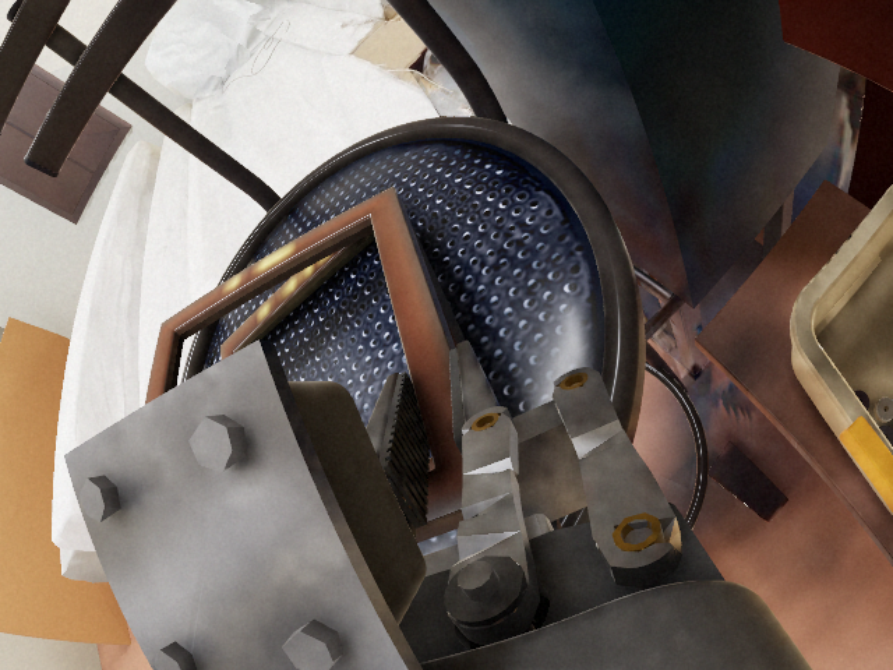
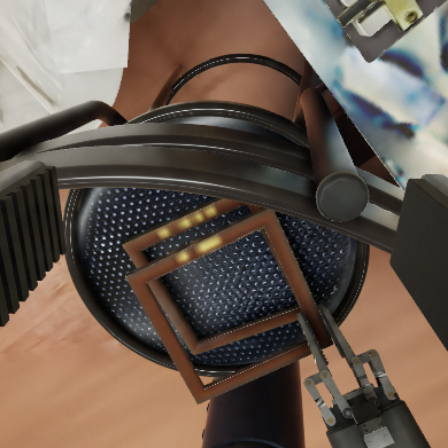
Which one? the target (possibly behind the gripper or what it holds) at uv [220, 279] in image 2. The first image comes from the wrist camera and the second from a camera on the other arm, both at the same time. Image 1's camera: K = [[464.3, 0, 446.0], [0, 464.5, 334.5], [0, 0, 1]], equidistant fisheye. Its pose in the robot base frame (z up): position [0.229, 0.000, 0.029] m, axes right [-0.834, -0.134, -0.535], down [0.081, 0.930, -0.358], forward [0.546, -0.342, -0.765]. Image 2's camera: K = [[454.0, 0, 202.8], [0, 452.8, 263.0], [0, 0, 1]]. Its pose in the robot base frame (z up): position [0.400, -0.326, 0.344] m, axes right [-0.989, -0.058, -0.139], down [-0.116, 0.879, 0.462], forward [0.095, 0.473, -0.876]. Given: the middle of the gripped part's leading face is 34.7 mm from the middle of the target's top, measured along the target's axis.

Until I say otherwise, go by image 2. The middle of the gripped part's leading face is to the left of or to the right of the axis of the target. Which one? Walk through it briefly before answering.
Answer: Leading end at [231, 307], target at [220, 279]
Gap along the axis ≈ 34.7 mm
Pushed straight on, it lands at [234, 291]
Its miss has a component of 15.6 px right
Scale that way ≈ 0.82 px/mm
Offset = 15.6 / 0.82 = 19.0 mm
Answer: right

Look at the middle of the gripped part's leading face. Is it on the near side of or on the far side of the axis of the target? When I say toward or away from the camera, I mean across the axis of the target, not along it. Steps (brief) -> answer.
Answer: Image 2: leading end at [231, 307], target at [220, 279]
Image 1: leading end at [275, 393], target at [310, 384]
Let g be the gap along the axis, d the offset away from image 2's camera, and s the offset to the right in image 2
s ≈ 18.9 mm
In image 2 it looks 28.6 mm out along the axis: 0.5 g + 0.86 d - 0.03 s = 28.6
In image 1 it looks 14.6 mm out along the axis: 0.79 g - 0.1 d - 0.6 s = 14.6
Solving: g = 34.6 mm, d = 13.8 mm
Answer: far side

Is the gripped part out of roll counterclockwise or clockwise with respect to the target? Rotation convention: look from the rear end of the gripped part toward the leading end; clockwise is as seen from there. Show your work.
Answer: Across its leading end, its midline runs from [163, 338] to [301, 274]
Matched to the target, that would run from [164, 340] to [300, 272]
So it's rolled about 2° clockwise
Answer: clockwise

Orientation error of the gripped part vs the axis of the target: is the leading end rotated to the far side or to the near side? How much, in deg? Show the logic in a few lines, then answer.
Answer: Leading end at [231, 307]
10 mm back along its center line: [232, 310]
If it were straight, that would be at [230, 311]
The difference has a component of 1.7 px to the near side
At about 0.73 px/mm, that's 1.7 / 0.73 = 2.3 mm
Its rear end leans asin(2.3 / 10) = 13° that way, so its leading end points to the far side
Answer: far side, 13°

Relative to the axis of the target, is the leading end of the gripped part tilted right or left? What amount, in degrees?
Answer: left, 8°

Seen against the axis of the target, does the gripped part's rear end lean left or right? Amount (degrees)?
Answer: right, 8°

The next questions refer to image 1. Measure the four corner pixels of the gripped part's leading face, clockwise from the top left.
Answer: [175, 335], [404, 204], [513, 507], [151, 611]

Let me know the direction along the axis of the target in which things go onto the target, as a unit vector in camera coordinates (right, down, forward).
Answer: [0.54, 0.36, 0.76]

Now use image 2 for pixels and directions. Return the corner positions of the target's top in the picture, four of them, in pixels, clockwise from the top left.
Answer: [121, 244], [254, 183], [318, 313], [192, 356]

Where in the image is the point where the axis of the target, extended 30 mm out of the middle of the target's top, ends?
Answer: [217, 292]

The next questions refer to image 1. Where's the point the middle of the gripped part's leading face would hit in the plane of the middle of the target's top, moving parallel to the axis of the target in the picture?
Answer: [327, 411]

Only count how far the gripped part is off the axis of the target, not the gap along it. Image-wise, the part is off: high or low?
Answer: Low

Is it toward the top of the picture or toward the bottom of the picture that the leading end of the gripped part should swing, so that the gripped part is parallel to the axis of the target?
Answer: up

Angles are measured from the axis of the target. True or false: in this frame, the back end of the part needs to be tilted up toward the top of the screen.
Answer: False
